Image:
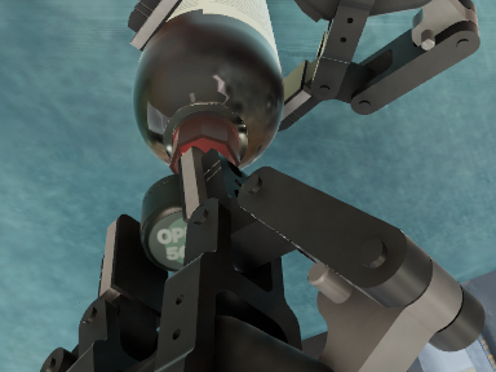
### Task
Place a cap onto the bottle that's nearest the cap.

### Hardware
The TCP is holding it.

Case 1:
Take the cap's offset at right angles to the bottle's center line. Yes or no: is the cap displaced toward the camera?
No
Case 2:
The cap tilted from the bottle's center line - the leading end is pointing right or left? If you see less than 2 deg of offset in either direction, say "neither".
Left
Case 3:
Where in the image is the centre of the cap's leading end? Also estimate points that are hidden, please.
(183,208)
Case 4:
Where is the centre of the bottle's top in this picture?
(204,165)
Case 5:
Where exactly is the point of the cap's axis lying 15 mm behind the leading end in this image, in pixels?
(185,234)
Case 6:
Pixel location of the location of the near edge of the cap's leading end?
(186,172)
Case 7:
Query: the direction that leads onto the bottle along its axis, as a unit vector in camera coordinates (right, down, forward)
[0.03, -0.52, 0.85]
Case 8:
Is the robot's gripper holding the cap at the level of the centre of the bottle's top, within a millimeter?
No
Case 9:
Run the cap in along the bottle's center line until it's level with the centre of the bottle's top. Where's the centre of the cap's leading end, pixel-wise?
(184,195)
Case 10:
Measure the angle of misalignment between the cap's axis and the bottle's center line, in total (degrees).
6 deg
